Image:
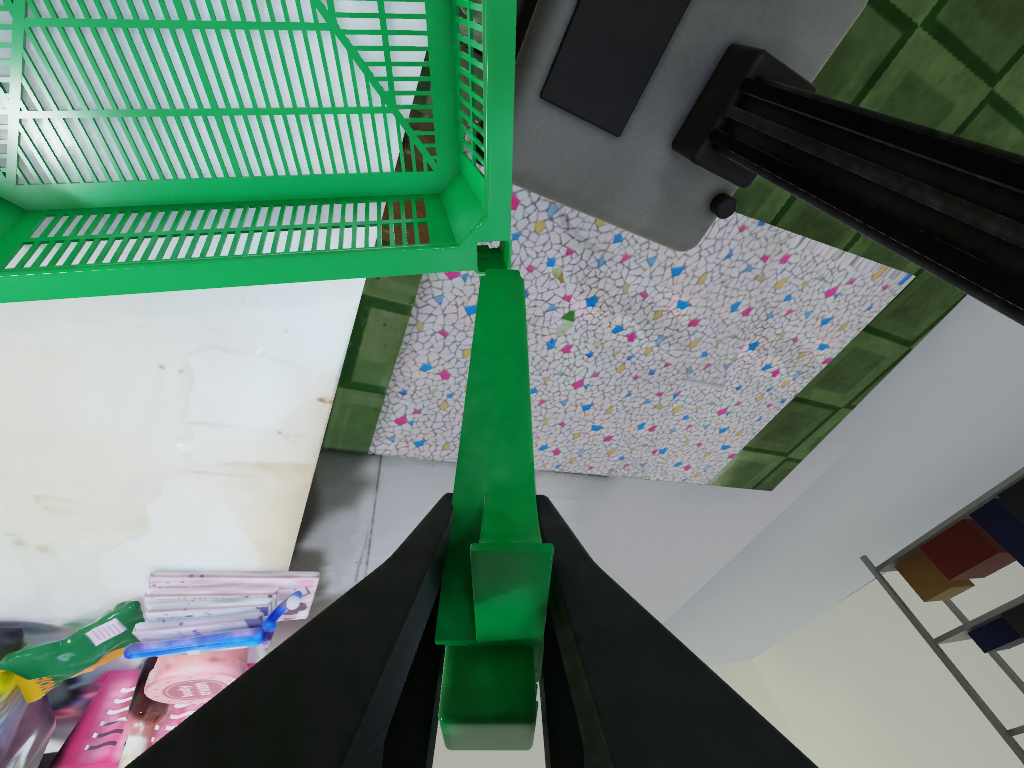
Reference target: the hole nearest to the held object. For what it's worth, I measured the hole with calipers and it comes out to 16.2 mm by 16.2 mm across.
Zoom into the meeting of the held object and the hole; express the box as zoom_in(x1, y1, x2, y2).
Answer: zoom_in(440, 220, 600, 380)
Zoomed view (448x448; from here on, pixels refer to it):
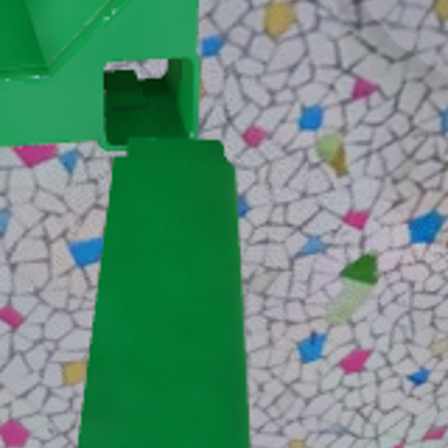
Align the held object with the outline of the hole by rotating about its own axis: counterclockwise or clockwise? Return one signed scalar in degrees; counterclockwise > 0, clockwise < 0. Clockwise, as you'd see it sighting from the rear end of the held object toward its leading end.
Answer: 0
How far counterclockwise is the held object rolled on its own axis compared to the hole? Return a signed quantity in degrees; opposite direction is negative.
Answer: 0
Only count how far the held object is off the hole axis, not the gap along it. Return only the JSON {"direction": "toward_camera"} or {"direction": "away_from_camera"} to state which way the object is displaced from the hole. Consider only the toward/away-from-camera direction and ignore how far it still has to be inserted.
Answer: {"direction": "away_from_camera"}
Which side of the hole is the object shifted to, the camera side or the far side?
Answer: The far side, 0.8 mm.
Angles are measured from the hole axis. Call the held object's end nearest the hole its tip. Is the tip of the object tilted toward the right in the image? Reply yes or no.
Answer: yes
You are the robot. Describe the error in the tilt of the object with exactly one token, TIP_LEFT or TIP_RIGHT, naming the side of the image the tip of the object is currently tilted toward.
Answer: TIP_RIGHT
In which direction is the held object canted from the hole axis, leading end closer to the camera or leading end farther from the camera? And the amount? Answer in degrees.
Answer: 8° farther
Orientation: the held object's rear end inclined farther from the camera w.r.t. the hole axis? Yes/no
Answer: No
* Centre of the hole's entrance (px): (148, 102)
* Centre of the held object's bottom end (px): (176, 182)
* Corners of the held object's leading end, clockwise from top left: (128, 137), (224, 138), (222, 225), (130, 224)
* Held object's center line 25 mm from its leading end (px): (174, 254)
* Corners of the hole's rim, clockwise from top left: (102, 62), (193, 56), (191, 139), (105, 145)
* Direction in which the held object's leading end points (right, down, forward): [0.00, -0.61, 0.80]
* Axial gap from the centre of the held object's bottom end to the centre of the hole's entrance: 27.4 mm
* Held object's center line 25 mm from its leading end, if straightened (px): (205, 265)
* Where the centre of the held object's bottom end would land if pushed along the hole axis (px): (149, 106)
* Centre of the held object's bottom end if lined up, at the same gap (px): (175, 178)
